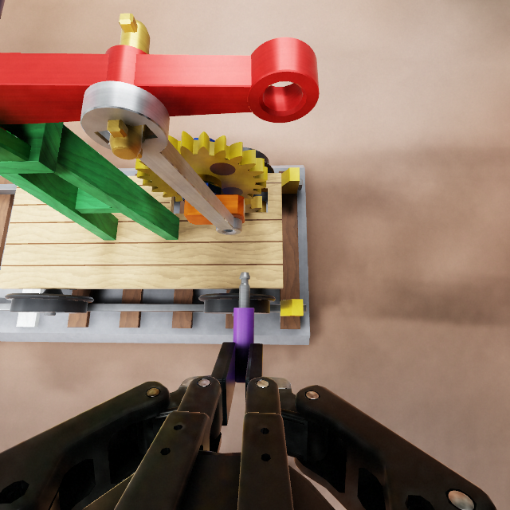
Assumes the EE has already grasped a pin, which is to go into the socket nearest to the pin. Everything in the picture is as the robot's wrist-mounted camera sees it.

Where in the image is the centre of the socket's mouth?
[228, 231]

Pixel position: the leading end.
[244, 272]

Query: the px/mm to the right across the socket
1.7

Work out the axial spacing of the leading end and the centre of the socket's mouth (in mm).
23 mm

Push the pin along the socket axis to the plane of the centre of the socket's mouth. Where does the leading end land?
[245, 232]

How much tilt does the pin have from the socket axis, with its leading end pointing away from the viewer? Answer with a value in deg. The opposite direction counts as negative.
-1

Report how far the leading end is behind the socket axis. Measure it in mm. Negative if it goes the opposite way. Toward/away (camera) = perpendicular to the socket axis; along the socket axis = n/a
2
